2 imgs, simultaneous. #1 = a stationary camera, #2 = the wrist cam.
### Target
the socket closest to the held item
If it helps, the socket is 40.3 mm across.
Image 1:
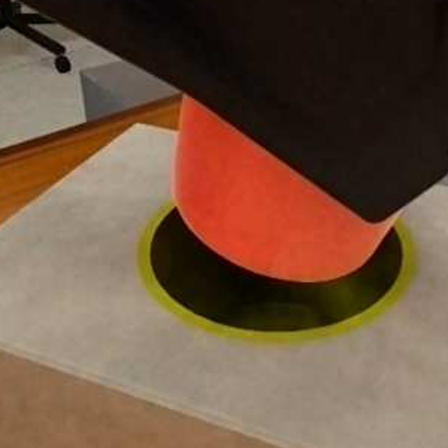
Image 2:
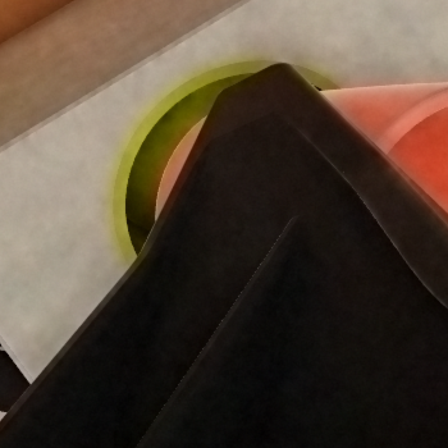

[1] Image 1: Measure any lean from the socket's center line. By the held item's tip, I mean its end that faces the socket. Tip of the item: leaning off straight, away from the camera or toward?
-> Away

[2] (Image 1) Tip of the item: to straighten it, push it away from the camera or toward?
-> Toward

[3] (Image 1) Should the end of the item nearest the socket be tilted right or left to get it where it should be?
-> right

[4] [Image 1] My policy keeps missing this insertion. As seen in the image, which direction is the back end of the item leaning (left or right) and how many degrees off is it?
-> Right, 16 degrees

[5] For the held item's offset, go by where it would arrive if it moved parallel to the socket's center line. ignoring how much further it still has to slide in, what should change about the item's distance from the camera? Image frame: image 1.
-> make it closer

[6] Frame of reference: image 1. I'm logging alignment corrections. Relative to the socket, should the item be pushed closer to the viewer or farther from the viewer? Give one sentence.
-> It should be pushed closer to the viewer.

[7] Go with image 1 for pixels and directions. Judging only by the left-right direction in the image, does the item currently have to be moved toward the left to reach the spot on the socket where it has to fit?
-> No
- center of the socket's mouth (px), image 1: (276, 240)
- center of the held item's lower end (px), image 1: (272, 214)
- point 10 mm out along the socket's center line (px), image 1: (277, 187)
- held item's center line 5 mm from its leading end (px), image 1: (282, 189)
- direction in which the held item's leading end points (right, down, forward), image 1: [-0.30, 0.81, 0.50]
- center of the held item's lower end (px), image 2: (249, 204)
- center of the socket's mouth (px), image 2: (251, 196)
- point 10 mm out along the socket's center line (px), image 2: (272, 221)
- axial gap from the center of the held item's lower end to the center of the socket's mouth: 4.0 mm
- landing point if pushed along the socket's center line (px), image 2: (241, 194)
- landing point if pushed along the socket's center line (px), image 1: (272, 234)
